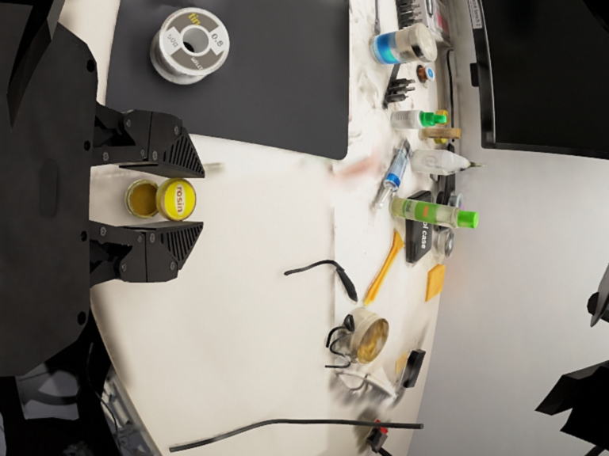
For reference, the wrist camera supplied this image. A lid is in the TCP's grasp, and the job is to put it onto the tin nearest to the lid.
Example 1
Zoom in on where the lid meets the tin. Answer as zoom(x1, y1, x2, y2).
zoom(110, 160, 220, 270)
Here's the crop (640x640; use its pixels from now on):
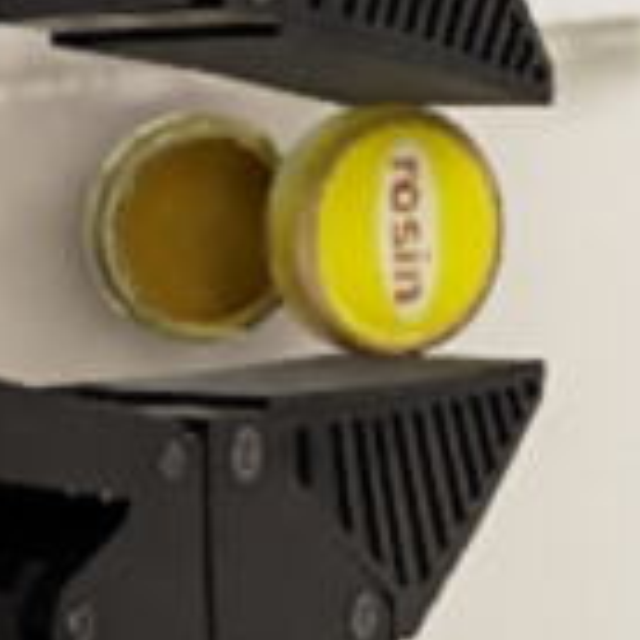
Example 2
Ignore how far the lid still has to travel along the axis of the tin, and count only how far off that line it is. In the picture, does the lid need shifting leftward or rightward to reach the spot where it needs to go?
It needs shifting leftward.
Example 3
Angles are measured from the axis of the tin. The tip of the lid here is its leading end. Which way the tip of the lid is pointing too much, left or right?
It points too much to the left.
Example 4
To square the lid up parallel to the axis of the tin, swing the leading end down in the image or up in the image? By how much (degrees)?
Up, 3°
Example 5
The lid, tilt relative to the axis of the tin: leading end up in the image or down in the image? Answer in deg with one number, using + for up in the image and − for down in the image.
-3
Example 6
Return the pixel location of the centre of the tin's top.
(213, 233)
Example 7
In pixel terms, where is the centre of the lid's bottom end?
(371, 230)
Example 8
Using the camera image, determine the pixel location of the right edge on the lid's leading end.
(471, 218)
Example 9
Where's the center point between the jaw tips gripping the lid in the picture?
(442, 230)
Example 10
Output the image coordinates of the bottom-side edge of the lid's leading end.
(383, 353)
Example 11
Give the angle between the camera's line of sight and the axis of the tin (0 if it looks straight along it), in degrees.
13°
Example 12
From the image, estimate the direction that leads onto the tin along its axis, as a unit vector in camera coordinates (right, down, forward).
[-0.66, -0.15, 0.74]
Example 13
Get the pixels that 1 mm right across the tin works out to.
7.5
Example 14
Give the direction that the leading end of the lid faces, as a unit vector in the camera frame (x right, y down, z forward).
[-0.83, -0.07, 0.56]
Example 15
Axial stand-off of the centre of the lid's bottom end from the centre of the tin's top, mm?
Can't tell exactly when looking along the axis: about 10 to 35 mm. A look from the side would settle it.
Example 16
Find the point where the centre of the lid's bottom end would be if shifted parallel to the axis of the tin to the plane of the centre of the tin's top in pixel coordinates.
(328, 219)
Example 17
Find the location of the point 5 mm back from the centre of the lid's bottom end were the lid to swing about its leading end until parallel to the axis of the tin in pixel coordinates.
(384, 233)
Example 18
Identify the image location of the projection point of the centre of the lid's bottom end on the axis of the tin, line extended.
(247, 245)
